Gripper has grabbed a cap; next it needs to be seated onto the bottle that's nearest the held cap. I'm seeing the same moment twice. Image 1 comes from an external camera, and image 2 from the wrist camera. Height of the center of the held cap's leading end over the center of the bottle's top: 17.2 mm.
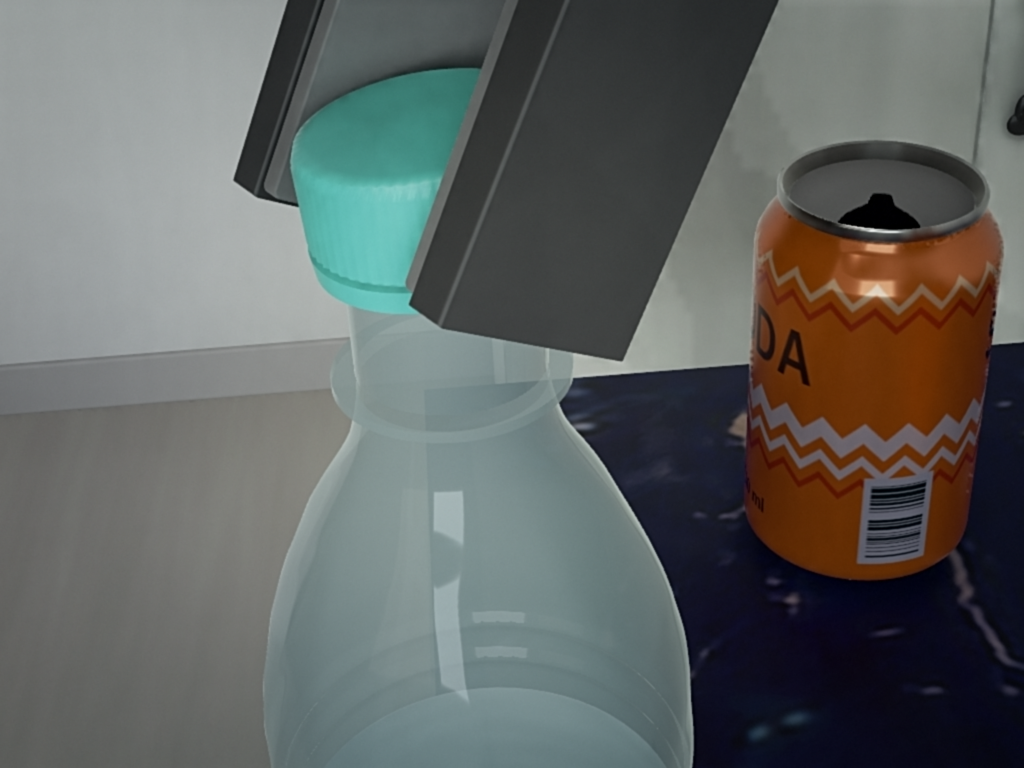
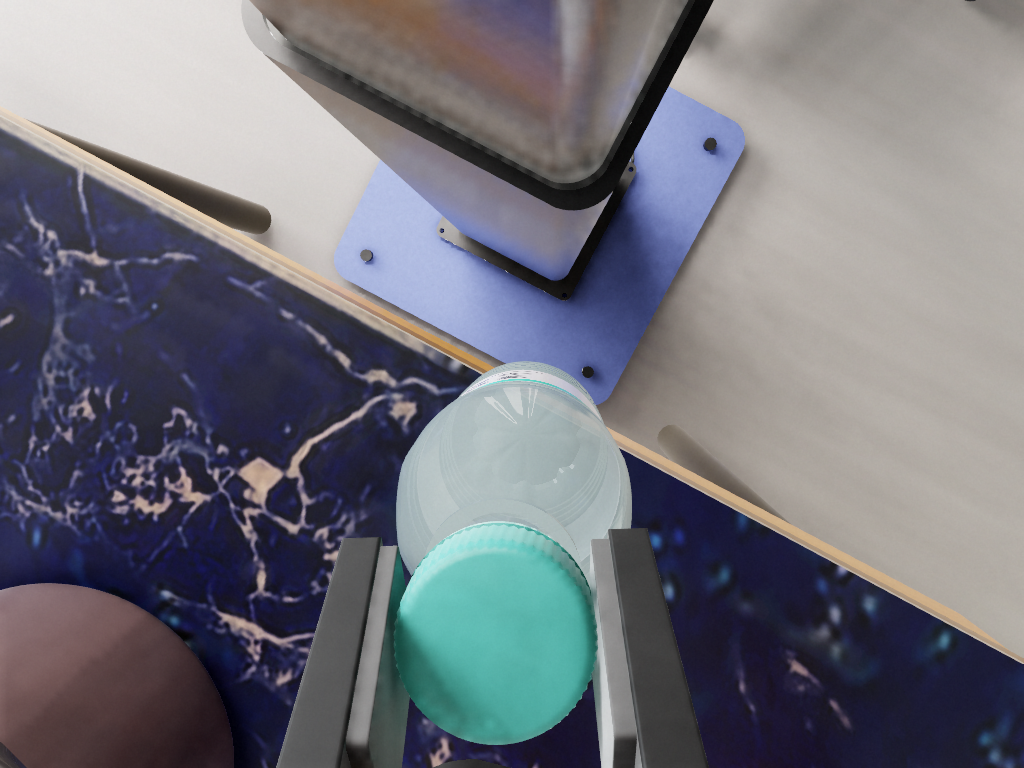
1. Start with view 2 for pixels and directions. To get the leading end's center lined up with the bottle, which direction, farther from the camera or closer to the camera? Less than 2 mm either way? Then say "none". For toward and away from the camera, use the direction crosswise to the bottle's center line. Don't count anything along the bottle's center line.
none

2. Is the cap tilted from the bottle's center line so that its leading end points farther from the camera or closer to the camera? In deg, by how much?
Farther, 6 degrees
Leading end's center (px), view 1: (444, 241)
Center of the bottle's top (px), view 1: (451, 360)
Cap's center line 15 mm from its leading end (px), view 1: (422, 134)
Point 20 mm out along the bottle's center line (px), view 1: (440, 224)
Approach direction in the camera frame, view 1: [0.05, 0.84, 0.54]
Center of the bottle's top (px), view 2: (501, 579)
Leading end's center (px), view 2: (498, 615)
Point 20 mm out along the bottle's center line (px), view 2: (494, 618)
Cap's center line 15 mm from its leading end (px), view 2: (495, 641)
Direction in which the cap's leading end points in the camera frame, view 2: [0.02, 0.02, 1.00]
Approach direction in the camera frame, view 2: [0.05, -0.09, 0.99]
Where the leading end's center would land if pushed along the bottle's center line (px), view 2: (504, 582)
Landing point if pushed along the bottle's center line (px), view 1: (453, 357)
